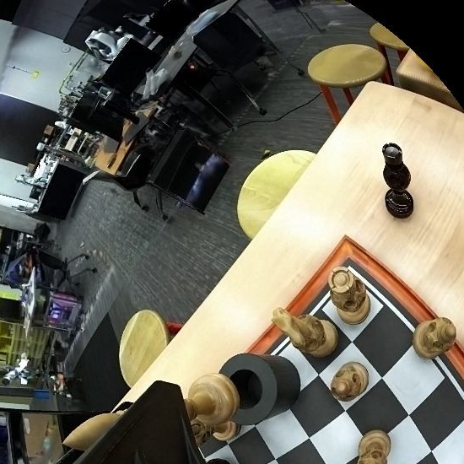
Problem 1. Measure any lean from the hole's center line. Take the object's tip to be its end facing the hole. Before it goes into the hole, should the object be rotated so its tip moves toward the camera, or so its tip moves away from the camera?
It should be rotated so its tip moves toward the camera.

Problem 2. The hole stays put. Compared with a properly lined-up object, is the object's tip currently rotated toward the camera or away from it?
The tip is rotated 3° away from the camera.

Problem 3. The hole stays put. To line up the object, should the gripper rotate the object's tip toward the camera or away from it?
Rotate the tip 3° toward the camera.

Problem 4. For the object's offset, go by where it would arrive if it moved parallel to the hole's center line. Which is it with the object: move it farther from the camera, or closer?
Move it farther from the camera, 12 mm.

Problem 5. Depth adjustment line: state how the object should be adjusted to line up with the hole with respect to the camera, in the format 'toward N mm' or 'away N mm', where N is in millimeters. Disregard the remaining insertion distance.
away 12 mm

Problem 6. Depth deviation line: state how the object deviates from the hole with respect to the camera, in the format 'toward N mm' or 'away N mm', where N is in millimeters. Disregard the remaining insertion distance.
toward 12 mm

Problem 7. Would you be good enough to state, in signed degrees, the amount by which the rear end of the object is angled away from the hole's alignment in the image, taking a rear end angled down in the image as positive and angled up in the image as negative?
+9°

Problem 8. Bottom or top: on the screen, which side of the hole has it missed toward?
bottom

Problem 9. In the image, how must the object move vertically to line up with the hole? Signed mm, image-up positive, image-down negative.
+3 mm
